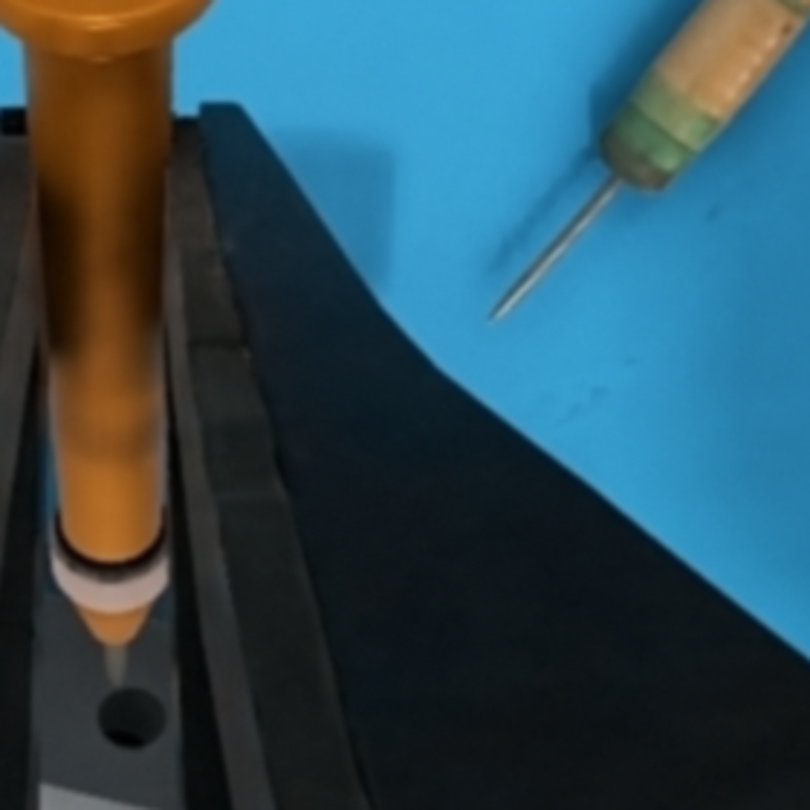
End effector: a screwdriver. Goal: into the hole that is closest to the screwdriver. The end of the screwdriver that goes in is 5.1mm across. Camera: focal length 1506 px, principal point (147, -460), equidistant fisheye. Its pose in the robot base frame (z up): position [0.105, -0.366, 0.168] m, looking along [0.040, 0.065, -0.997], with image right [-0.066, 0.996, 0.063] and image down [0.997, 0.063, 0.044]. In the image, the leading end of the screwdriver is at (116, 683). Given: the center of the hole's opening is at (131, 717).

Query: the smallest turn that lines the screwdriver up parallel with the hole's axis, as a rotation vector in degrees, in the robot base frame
[-2, 3, -4]
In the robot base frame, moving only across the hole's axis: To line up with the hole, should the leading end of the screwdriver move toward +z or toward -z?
+z
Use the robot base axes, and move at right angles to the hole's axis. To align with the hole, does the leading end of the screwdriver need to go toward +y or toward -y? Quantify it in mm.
+y, 2 mm
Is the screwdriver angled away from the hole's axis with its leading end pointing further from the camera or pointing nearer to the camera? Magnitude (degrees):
Nearer, 2 degrees
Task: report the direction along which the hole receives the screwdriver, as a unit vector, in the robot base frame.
[0.88, 0.00, -0.47]
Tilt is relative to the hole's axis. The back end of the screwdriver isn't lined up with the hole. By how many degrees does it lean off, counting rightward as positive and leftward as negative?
-5°
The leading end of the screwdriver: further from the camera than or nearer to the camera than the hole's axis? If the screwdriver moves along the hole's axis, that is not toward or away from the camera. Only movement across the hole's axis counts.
Further
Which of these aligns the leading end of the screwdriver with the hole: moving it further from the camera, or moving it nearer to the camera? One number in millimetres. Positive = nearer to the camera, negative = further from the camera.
2
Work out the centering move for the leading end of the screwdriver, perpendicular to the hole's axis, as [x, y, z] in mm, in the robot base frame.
[1.3, 1.9, 2.5]
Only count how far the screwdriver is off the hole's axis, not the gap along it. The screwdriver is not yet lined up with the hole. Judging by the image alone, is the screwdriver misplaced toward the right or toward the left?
Toward the left
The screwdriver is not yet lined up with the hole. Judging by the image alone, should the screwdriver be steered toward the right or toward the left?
Toward the right
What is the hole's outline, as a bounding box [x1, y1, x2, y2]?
[97, 687, 166, 748]
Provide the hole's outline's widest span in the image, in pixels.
69 px
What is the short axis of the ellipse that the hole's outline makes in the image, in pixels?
60 px
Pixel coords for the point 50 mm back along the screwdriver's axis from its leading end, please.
(109, 484)
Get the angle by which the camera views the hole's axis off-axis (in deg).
16 degrees
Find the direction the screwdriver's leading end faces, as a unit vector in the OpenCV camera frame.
[0.00, 0.89, 0.46]
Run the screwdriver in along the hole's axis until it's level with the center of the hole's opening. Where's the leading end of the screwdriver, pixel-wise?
(113, 694)
